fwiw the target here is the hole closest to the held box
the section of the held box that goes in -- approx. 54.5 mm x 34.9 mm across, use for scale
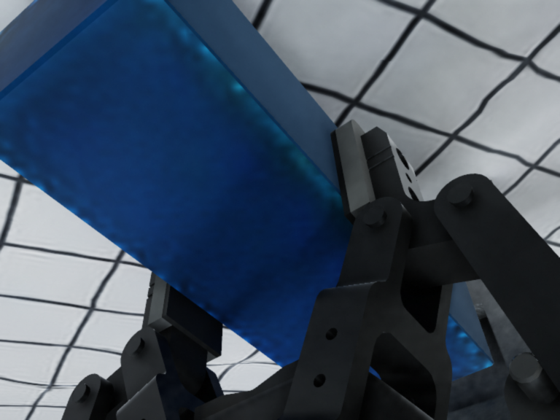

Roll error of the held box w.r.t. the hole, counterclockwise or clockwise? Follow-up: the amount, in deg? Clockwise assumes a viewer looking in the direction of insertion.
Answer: 0°
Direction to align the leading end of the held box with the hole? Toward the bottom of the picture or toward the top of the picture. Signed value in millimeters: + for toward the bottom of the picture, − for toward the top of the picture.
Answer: 0
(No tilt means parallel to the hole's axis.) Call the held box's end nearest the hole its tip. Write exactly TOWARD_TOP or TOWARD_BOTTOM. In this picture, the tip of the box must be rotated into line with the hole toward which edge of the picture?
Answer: TOWARD_TOP
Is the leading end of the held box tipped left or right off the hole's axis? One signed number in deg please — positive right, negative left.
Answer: 7
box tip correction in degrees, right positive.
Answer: -7
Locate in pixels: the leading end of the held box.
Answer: (410, 352)
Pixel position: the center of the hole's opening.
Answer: (427, 369)
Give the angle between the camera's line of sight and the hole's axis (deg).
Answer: 25
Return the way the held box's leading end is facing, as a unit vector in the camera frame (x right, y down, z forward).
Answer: [0.59, 0.57, 0.57]
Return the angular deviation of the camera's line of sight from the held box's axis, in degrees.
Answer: 38
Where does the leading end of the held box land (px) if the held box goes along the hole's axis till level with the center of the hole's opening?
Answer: (428, 369)
